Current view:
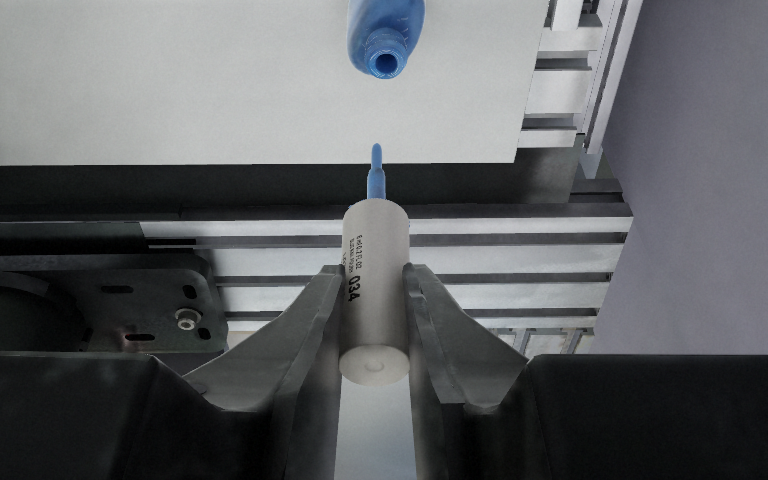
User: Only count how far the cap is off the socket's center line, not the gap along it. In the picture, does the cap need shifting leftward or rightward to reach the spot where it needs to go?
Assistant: It needs shifting rightward.

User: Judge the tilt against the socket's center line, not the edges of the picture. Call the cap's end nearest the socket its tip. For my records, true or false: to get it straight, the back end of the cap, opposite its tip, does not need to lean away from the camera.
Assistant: False

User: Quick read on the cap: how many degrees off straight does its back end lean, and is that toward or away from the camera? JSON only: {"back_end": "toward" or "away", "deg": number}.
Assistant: {"back_end": "toward", "deg": 2}

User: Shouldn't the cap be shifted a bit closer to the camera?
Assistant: Yes
